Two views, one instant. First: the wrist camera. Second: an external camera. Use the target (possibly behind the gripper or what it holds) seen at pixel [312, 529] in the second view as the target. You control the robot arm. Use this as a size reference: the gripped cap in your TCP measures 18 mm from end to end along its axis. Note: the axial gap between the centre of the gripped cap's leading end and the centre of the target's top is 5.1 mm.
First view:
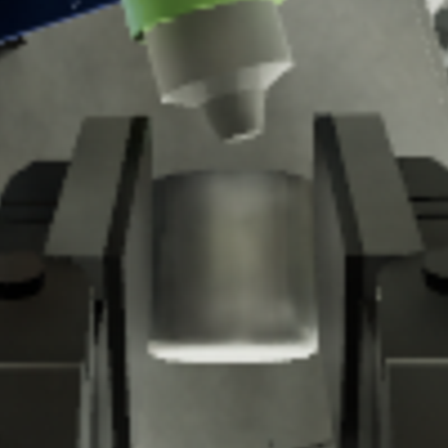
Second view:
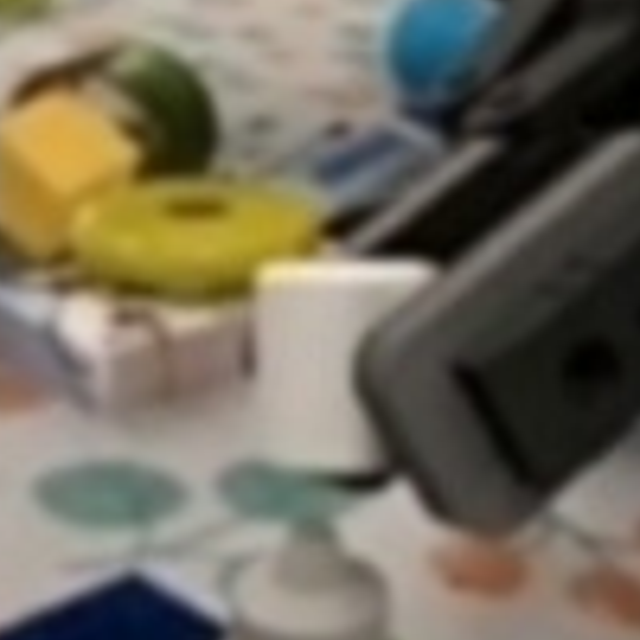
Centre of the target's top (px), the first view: (242, 137)
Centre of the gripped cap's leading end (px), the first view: (231, 184)
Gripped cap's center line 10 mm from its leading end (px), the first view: (232, 277)
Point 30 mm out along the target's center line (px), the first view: (315, 398)
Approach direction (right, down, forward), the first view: [-0.27, -0.95, 0.19]
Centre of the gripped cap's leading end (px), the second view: (347, 456)
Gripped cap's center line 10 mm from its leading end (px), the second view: (348, 352)
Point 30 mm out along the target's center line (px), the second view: (316, 226)
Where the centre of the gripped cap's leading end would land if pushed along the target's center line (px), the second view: (346, 504)
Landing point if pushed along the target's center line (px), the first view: (218, 139)

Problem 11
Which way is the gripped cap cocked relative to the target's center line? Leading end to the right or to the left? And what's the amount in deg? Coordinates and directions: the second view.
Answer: 0 deg

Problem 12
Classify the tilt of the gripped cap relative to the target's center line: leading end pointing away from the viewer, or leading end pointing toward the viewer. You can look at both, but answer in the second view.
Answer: Toward

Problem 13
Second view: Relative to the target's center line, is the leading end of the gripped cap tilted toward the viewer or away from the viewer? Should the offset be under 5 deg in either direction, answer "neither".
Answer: Toward

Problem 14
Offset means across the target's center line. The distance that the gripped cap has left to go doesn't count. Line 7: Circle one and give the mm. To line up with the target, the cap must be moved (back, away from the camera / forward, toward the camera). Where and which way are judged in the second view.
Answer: Forward, toward the camera, 4.8 mm

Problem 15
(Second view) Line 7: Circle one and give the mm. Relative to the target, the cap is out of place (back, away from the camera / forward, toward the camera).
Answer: Back, away from the camera, 4.8 mm

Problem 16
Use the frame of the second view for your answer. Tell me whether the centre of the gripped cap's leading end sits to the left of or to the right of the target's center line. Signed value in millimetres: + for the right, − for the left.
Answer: +3.2

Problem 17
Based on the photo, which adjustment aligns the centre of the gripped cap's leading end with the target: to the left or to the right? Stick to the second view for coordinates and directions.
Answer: Left
